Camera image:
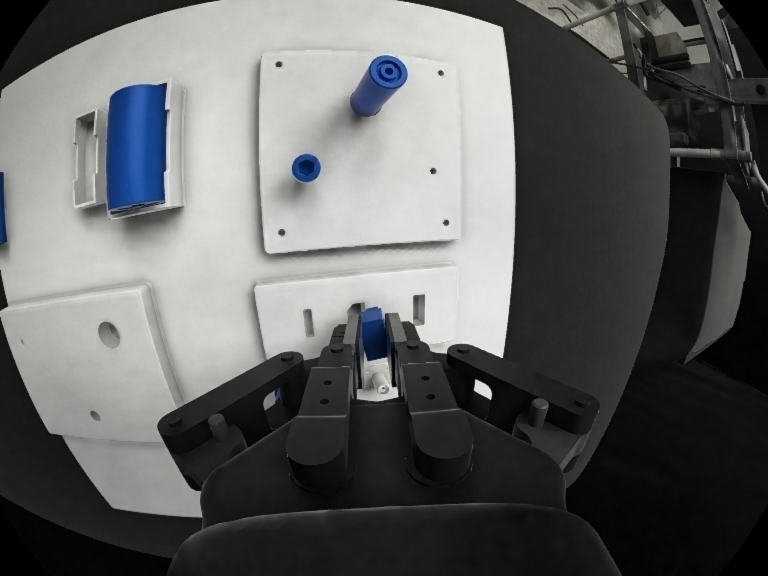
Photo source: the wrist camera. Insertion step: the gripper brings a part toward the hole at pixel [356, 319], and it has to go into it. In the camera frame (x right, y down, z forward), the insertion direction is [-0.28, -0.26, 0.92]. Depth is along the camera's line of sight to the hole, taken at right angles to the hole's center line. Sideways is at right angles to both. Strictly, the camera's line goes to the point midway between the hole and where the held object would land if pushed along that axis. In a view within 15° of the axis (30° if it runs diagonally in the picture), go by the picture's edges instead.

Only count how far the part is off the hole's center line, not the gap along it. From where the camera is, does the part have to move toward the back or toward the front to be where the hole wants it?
front
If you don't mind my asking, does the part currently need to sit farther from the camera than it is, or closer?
closer
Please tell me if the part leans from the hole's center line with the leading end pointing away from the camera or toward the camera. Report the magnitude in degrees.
Away, 7 degrees
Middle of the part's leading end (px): [373, 321]
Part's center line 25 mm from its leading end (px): [374, 340]
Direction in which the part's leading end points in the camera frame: [-0.05, -0.27, 0.96]
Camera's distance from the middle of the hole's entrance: 17.0 cm
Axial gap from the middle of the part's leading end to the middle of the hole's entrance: 1.5 mm
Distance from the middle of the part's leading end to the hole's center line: 9.7 mm
